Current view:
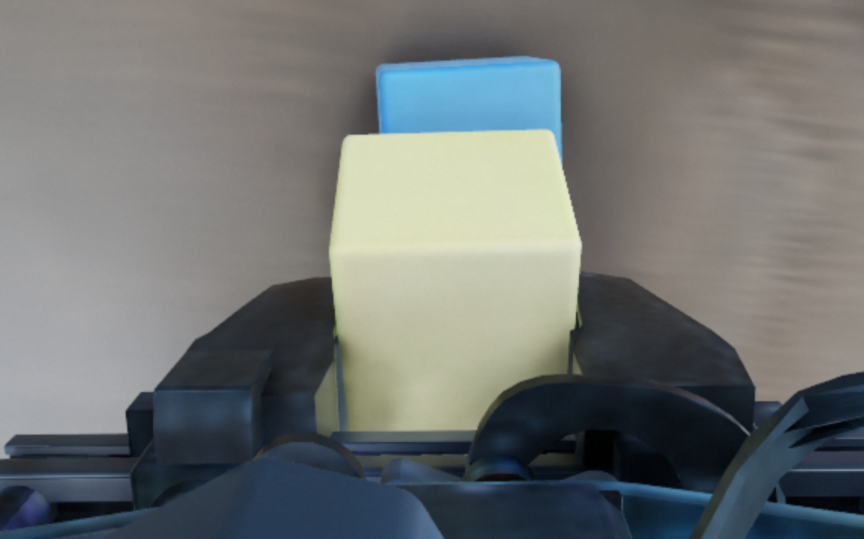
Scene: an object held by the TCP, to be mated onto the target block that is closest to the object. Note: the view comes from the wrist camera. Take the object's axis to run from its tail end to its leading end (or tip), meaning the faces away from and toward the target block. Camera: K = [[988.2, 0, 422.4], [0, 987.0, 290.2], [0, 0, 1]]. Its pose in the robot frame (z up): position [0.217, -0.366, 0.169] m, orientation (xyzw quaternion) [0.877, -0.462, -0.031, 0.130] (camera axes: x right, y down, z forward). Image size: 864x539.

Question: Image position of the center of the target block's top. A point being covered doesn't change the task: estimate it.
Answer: (478, 250)
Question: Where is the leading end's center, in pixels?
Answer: (450, 308)
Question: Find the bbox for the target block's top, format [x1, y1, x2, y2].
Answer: [377, 58, 568, 426]
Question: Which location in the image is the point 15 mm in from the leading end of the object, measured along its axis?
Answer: (453, 370)
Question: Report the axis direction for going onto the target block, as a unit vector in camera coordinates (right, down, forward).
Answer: [-0.07, -0.26, 0.96]
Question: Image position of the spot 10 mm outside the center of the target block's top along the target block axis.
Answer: (485, 264)
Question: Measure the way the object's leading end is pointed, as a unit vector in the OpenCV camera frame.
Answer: [-0.01, -0.59, 0.81]
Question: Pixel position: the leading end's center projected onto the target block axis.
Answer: (489, 270)
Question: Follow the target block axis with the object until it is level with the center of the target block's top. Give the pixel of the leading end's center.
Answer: (442, 285)
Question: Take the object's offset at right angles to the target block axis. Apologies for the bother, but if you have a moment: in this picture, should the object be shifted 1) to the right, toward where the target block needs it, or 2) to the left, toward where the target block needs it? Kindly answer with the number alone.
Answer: 1
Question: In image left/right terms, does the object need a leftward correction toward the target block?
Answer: No
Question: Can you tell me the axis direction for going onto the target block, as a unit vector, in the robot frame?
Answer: [0.00, 0.00, -1.00]
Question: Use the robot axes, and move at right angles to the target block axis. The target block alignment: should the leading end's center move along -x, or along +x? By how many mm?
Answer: 8 mm +x
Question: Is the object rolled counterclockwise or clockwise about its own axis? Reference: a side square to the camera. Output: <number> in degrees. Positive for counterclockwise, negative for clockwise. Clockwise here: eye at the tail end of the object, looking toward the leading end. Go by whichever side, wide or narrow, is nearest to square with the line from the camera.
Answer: -2
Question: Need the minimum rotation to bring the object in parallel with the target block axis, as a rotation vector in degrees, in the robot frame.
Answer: [-9, 19, 0]
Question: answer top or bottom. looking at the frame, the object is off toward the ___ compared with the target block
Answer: bottom
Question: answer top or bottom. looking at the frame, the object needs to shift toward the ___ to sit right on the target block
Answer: top
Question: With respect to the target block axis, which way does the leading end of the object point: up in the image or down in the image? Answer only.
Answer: Up
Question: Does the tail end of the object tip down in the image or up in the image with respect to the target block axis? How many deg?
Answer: 21 degrees down
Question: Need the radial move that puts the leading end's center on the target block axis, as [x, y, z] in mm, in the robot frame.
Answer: [8.3, -1.5, 0.0]
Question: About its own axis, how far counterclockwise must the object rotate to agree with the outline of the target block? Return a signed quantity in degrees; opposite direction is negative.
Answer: 1
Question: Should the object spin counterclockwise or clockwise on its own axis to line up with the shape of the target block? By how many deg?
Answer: 1 degree counterclockwise
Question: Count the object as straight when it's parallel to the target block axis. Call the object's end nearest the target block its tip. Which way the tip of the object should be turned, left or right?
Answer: It should be turned to the left.
